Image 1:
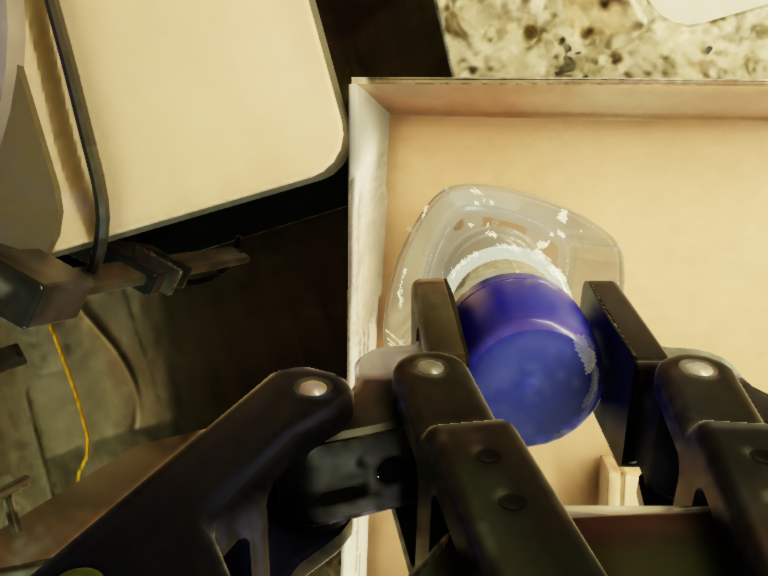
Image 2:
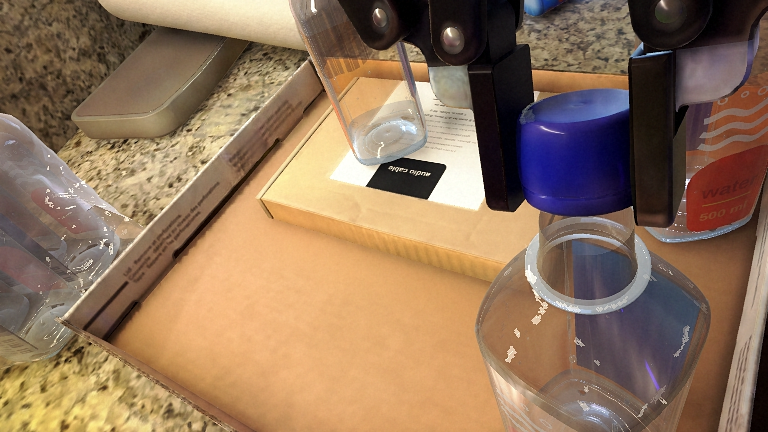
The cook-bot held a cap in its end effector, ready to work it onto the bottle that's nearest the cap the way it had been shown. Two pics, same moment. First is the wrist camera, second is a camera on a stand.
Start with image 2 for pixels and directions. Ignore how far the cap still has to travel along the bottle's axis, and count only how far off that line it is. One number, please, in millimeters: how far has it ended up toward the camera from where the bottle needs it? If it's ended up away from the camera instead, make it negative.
-1.8 mm
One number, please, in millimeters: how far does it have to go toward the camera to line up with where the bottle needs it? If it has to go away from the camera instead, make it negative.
+1.8 mm
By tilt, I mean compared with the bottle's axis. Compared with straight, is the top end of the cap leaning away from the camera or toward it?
Away
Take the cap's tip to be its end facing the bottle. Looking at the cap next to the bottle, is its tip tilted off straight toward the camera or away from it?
Its tip is tilted off toward the camera.
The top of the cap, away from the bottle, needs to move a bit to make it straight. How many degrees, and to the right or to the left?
3° to the right
